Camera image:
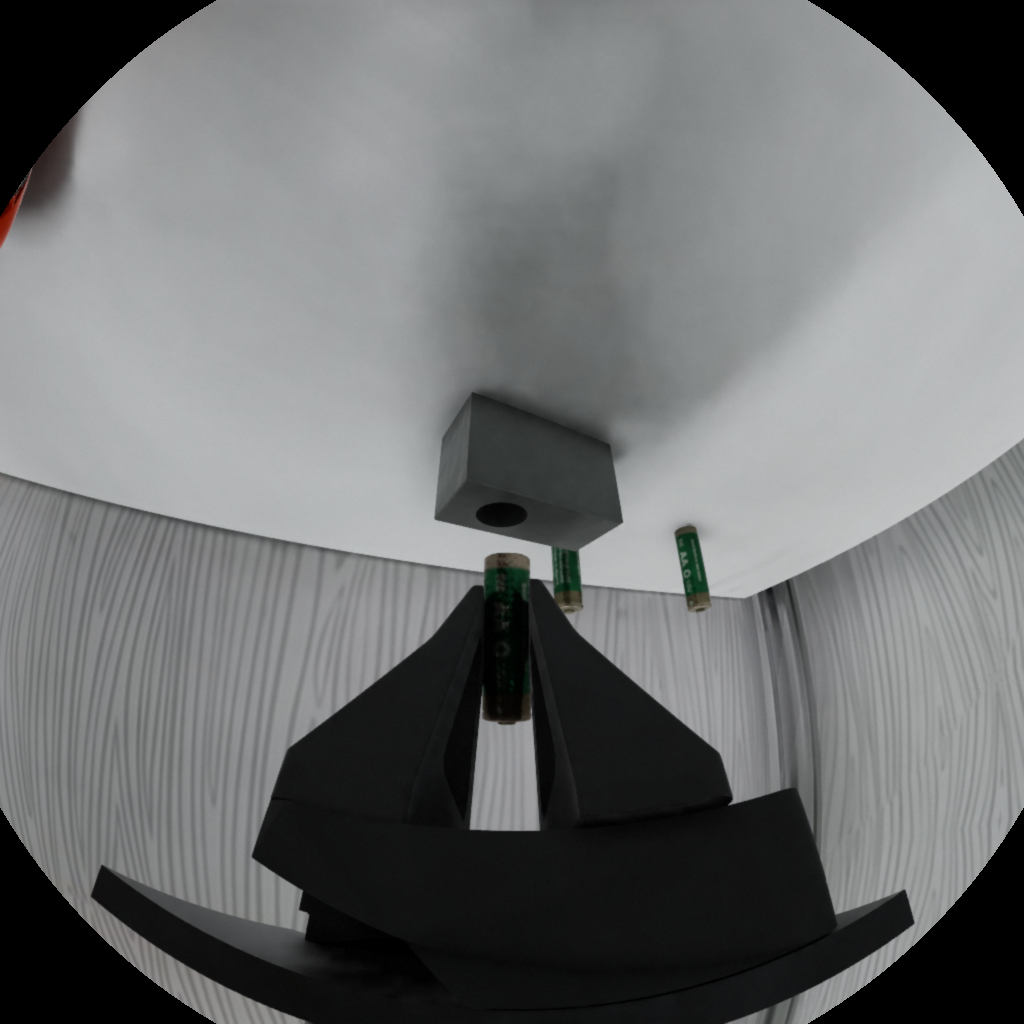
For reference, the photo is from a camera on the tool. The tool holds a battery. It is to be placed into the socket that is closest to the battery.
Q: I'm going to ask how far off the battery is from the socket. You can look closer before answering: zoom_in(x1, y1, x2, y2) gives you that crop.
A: zoom_in(380, 460, 660, 740)
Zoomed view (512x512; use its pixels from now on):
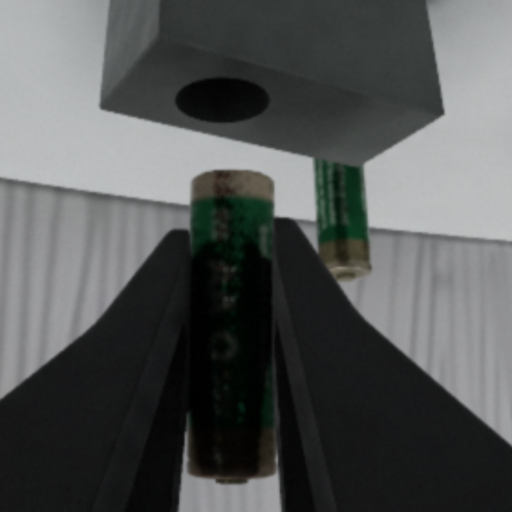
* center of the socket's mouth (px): [222, 101]
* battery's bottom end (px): [232, 178]
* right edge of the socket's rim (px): [269, 101]
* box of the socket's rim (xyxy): [175, 77, 269, 122]
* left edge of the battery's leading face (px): [190, 178]
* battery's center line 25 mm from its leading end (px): [232, 327]
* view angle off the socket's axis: 62 deg
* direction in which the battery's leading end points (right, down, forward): [0.00, -0.92, 0.39]
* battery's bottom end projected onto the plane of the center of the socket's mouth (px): [231, 95]
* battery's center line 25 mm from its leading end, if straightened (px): [233, 324]
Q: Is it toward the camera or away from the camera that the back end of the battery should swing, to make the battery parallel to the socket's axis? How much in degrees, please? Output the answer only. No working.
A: 6 deg toward
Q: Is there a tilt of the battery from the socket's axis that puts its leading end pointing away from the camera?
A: no
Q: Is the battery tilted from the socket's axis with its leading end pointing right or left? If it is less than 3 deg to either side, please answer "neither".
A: neither
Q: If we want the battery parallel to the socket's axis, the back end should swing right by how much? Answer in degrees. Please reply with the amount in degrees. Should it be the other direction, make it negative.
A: +1
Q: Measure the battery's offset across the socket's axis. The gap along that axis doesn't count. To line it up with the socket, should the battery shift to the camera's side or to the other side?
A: the other side
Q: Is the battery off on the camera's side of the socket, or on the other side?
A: the camera's side
